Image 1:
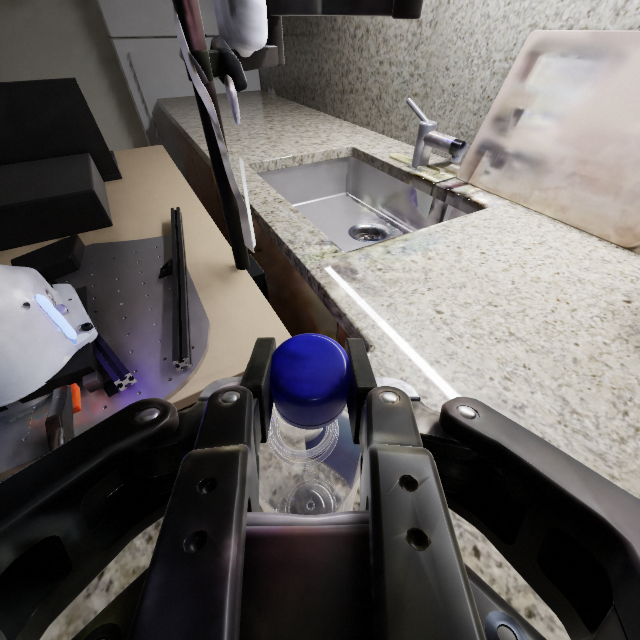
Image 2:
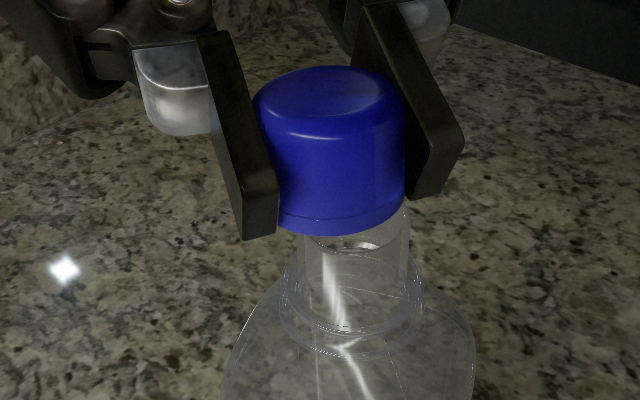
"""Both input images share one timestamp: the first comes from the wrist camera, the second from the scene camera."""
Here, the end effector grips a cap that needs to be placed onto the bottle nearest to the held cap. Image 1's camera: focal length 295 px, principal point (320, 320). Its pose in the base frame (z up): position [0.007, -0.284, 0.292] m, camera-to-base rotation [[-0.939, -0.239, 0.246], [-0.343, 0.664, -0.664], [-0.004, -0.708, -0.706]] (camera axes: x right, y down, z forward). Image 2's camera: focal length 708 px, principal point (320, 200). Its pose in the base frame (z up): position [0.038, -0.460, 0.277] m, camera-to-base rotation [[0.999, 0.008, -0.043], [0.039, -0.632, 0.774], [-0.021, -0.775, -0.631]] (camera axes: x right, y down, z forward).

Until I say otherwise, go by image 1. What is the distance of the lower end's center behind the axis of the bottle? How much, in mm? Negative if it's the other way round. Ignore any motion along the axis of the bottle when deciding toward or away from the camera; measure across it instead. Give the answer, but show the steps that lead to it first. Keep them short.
Image 1: lower end at (310, 392), bottle at (300, 402)
Image 2: lower end at (331, 192), bottle at (352, 217)
Let g be the gap along the axis, d the offset away from image 1's camera, and s the offset to the right in image 1
s ≈ 4.8 mm
In image 1 it looks 3.3 mm out along the axis: 0.5 g + 0.87 d - 0.03 s = 3.3
In image 2 it looks 5.2 mm out along the axis: 0.76 g - 0.58 d - 0.29 s = 5.2
Solving: g = 8.1 mm, d = -0.7 mm
Answer: -0.7
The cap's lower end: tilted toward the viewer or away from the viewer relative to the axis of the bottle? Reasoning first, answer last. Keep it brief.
Lower end at (310, 392)
20 mm back along its center line: (309, 367)
If it were straight, that would be at (309, 363)
The difference has a component of 4.1 px toward the viewer
At about 2.23 px/mm, that's 4.1 / 2.23 = 1.8 mm
Its back end leans asin(1.8 / 20) = 5° that way, so its lower end points away from the viewer
Answer: away
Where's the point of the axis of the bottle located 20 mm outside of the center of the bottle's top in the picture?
(297, 376)
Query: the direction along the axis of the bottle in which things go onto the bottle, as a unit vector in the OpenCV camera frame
[0.00, 0.71, 0.71]
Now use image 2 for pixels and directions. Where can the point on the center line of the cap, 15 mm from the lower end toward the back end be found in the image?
(327, 130)
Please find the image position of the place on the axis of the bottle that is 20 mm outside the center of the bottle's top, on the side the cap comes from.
(353, 142)
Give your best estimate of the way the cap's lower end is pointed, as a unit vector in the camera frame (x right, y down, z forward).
[0.06, 0.82, 0.56]
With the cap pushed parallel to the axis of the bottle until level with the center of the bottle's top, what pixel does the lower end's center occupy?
(331, 222)
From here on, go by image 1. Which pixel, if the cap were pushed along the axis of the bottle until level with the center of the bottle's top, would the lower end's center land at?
(311, 402)
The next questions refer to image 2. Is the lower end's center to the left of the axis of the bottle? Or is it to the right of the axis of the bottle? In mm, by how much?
4.6 mm left
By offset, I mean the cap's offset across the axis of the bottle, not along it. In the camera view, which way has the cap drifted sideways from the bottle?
To the left
